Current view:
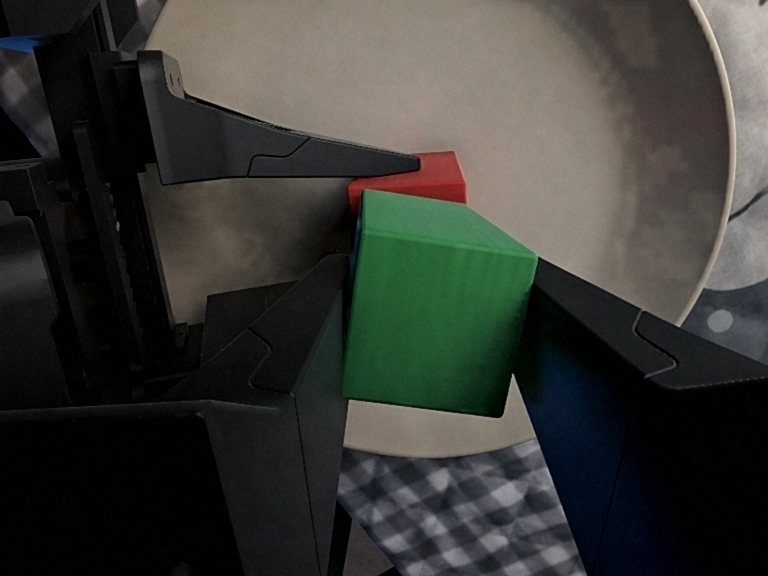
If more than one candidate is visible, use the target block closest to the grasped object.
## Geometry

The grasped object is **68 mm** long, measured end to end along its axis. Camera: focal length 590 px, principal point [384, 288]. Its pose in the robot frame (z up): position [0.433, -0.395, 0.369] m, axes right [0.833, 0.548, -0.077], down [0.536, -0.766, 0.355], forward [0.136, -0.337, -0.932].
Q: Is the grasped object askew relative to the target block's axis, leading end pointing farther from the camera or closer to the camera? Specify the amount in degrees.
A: Farther, 7.0°
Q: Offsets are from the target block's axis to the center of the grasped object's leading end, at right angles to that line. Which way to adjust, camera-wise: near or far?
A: Near.
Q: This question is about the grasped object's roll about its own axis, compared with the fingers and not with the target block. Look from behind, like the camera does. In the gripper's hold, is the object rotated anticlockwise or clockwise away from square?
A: It's rotated clockwise by 11.2 degrees.
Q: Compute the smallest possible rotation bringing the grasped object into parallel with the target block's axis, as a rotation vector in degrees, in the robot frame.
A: [9, -2, 0]
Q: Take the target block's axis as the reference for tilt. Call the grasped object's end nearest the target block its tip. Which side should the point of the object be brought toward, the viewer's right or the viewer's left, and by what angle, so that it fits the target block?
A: The viewer's right, 5.4°
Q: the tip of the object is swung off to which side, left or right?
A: left
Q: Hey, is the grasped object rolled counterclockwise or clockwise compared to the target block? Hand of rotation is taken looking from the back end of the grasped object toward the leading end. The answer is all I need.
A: Clockwise
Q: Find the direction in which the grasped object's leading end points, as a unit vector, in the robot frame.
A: [-0.03, -0.15, -0.99]
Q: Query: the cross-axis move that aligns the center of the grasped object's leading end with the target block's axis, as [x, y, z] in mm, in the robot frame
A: [0.2, 0.8, 0.0]
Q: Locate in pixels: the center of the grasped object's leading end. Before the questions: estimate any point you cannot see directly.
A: [405, 248]
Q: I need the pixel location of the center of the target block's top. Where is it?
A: [408, 242]
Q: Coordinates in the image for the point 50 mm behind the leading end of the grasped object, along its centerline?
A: [424, 298]
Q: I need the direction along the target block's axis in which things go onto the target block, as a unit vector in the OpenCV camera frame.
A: [0.08, -0.36, 0.93]
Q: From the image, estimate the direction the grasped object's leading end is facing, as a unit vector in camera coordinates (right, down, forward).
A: [-0.03, -0.25, 0.97]
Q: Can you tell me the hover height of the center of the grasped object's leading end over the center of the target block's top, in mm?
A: 3.8 mm
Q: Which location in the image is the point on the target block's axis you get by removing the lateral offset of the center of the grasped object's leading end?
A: [408, 246]
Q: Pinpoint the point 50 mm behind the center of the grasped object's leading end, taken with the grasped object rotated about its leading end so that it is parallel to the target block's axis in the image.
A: [394, 325]
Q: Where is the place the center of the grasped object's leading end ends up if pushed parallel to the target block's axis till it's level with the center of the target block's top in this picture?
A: [406, 244]
